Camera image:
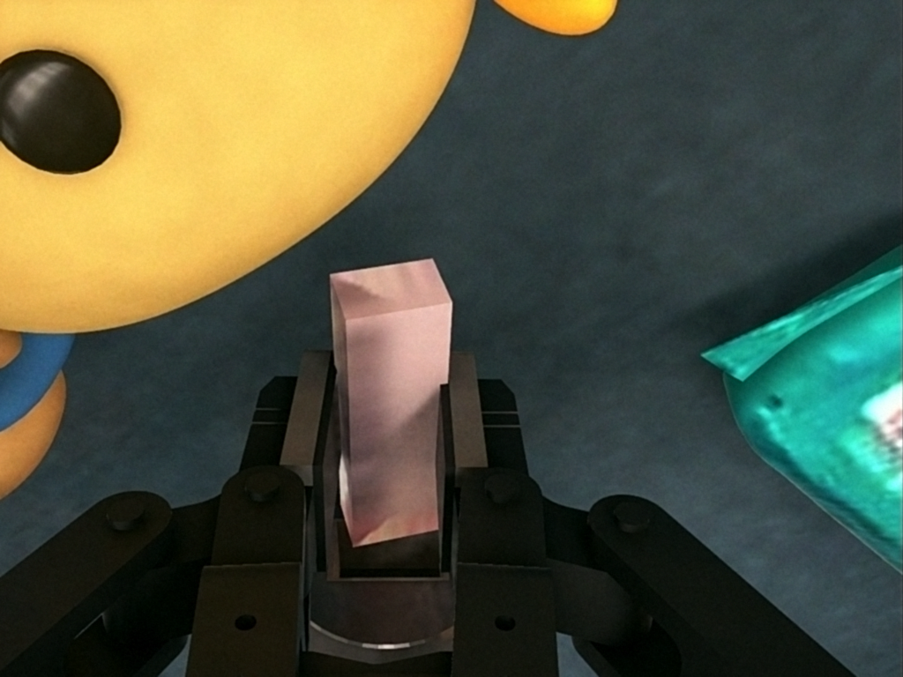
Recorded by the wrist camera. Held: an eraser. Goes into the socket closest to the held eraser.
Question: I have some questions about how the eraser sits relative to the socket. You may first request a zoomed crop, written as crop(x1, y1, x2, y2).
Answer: crop(230, 180, 710, 660)
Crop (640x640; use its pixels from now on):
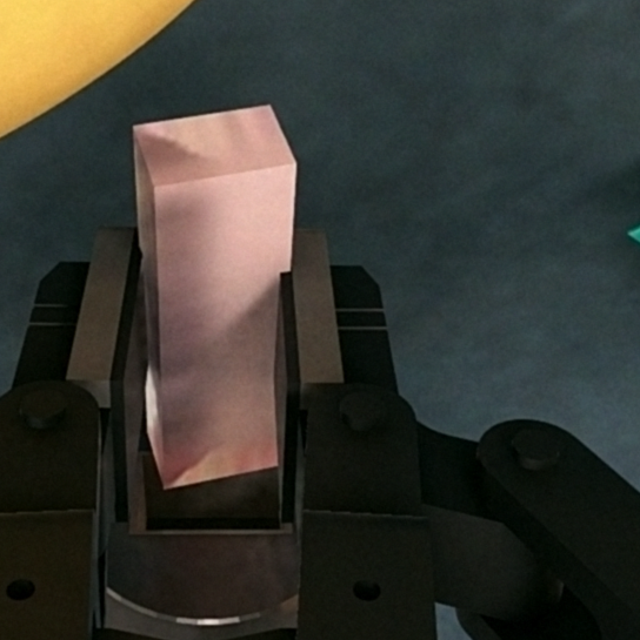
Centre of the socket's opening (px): [211, 491]
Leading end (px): [214, 450]
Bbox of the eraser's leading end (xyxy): [147, 410, 281, 493]
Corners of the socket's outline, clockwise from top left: [141, 455], [282, 454], [284, 529], [135, 530]
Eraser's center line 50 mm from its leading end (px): [217, 237]
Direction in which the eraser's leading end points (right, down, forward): [-0.05, 0.69, 0.72]
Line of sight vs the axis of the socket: 38°
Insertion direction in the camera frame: [-0.03, 0.76, 0.65]
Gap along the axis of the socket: 3 mm
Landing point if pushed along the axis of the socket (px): [214, 461]
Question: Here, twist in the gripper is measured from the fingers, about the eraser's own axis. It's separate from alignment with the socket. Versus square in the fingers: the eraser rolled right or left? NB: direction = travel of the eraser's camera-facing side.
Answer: Right
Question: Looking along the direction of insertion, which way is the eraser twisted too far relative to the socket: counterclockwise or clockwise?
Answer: counterclockwise
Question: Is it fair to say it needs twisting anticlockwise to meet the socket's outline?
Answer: No
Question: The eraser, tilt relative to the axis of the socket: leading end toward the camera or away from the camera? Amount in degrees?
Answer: Away, 6°
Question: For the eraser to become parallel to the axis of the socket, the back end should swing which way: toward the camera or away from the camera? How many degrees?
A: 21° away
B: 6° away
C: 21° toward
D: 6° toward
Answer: B
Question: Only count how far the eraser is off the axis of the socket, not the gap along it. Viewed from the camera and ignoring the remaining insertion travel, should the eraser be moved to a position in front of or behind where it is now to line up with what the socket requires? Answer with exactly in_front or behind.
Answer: in_front
